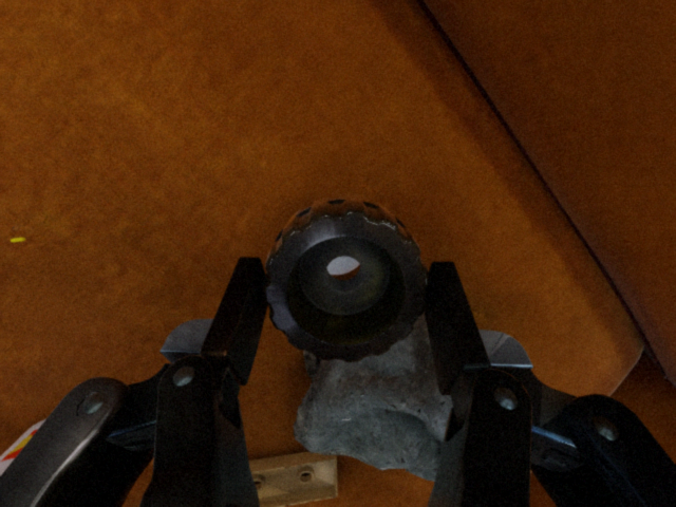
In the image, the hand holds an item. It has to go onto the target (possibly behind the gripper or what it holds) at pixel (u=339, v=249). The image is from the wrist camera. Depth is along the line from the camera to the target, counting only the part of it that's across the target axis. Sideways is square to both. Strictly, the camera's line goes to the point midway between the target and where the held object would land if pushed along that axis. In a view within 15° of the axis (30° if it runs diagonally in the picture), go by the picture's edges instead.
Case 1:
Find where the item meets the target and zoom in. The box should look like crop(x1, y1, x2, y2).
crop(230, 150, 450, 370)
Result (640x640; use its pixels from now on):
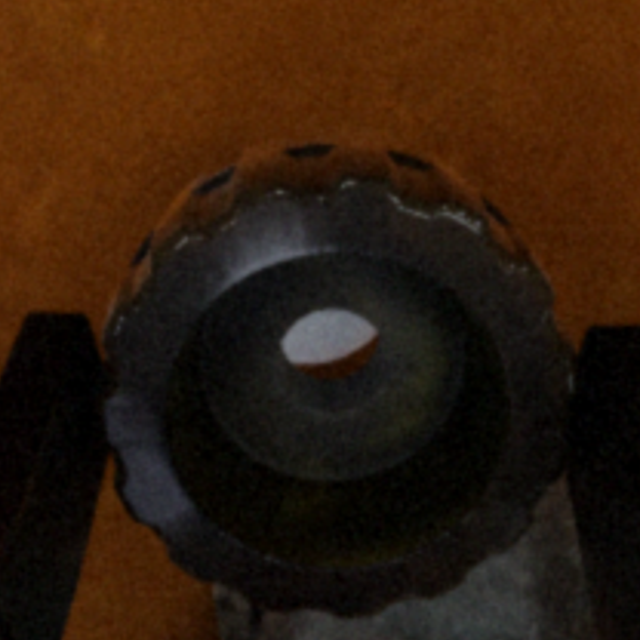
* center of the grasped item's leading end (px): [329, 331]
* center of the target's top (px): [318, 291]
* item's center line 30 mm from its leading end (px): [337, 415]
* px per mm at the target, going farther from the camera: 5.8
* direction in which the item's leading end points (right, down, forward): [-0.01, -0.30, 0.95]
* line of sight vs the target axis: 18 degrees
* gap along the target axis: 8.7 mm
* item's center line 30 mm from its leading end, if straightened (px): [364, 413]
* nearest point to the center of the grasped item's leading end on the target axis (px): [325, 307]
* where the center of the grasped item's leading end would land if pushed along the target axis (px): [322, 313]
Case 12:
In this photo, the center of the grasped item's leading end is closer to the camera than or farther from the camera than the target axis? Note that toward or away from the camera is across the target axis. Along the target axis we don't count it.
farther
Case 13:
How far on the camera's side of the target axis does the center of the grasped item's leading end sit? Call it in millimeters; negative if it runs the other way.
-3.9
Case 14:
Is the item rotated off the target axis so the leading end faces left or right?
right
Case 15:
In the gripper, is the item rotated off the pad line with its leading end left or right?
left
